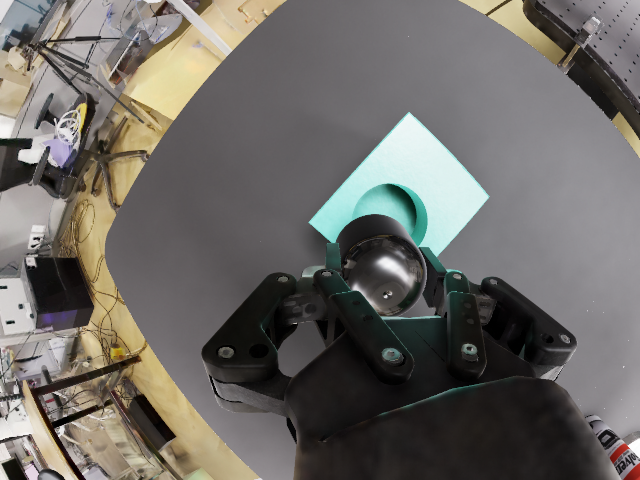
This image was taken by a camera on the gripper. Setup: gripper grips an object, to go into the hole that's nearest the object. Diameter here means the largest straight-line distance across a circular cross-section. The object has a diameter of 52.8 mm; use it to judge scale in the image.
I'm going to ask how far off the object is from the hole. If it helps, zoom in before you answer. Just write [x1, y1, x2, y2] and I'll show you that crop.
[240, 120, 480, 360]
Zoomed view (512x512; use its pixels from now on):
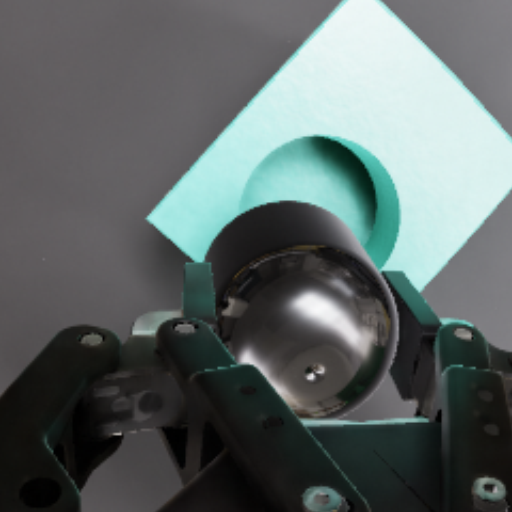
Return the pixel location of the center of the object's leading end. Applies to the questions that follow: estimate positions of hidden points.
(283, 280)
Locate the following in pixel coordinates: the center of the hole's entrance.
(321, 218)
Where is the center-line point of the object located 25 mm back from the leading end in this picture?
(296, 318)
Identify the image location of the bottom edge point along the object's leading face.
(277, 352)
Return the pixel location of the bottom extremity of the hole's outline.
(316, 299)
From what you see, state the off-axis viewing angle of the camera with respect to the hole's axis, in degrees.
13
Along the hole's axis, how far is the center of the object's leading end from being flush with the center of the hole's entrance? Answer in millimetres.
Unclear when looking along the axis: about 0 to 19 mm. A side view would help.
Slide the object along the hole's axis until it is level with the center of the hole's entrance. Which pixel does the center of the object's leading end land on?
(282, 276)
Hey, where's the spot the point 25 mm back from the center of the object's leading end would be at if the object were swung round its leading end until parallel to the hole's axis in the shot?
(293, 303)
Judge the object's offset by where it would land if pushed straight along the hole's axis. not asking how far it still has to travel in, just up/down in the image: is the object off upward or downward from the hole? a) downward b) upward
a
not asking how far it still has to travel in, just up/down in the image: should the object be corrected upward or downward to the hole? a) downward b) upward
b
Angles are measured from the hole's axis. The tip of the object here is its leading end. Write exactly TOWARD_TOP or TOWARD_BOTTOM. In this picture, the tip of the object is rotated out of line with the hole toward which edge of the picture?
TOWARD_TOP
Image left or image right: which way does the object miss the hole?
Image left
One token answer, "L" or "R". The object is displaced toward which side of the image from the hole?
L
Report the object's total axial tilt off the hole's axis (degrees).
11
